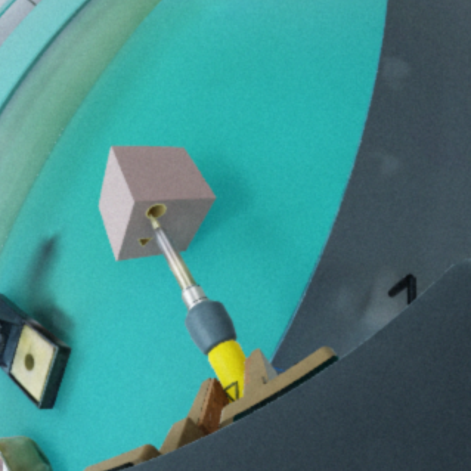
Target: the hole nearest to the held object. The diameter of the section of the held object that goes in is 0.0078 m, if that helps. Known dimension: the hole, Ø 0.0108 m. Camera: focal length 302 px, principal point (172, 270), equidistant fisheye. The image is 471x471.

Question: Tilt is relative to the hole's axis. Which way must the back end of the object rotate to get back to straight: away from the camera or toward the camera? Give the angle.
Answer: Away from the camera, 7°
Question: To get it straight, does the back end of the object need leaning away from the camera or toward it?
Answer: Away from the camera
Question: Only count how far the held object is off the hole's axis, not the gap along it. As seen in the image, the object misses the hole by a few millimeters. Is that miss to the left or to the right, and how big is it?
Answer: To the left, 3.9 mm
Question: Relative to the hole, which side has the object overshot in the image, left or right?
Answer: Left
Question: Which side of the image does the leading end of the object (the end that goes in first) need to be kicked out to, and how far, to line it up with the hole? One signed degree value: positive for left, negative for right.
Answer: -3°
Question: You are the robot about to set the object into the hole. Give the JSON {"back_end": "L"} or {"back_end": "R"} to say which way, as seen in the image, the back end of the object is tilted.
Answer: {"back_end": "R"}
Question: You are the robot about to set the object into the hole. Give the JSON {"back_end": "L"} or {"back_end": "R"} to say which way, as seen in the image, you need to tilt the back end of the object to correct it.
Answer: {"back_end": "L"}
